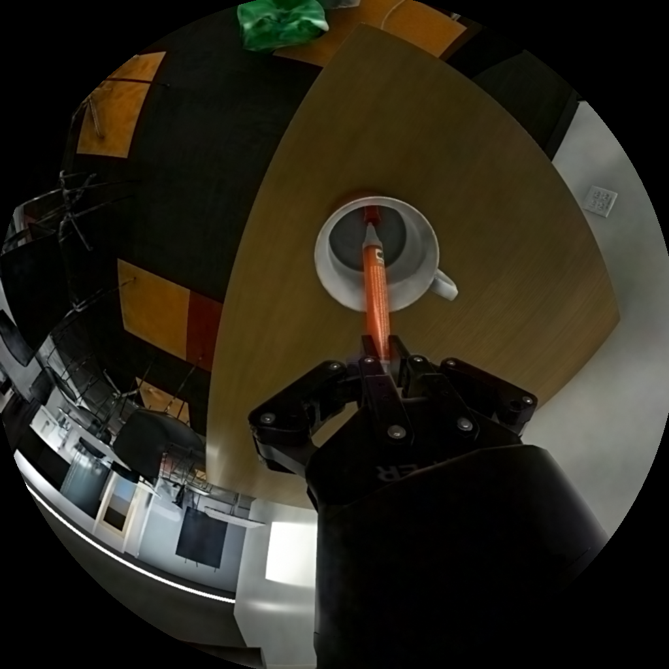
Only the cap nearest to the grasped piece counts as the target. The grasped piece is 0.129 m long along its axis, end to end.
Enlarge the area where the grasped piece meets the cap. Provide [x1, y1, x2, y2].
[310, 180, 410, 280]
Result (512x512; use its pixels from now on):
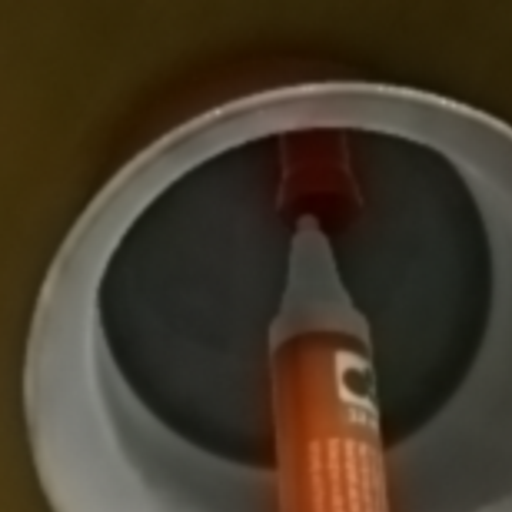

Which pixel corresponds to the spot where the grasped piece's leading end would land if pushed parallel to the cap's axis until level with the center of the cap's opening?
(304, 192)

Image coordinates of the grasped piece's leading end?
(307, 218)

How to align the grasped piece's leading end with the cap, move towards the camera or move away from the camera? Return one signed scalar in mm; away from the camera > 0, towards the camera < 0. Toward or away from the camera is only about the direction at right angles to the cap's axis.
6.2

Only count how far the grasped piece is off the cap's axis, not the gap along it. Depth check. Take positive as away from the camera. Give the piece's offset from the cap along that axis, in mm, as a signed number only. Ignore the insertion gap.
-6.2

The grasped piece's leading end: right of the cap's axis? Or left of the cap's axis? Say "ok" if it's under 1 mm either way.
Left

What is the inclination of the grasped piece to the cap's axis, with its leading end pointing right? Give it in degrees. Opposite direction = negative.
-1

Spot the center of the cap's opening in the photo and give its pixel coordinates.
(320, 213)

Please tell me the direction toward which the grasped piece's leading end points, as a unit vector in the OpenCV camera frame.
[0.00, -0.97, 0.24]
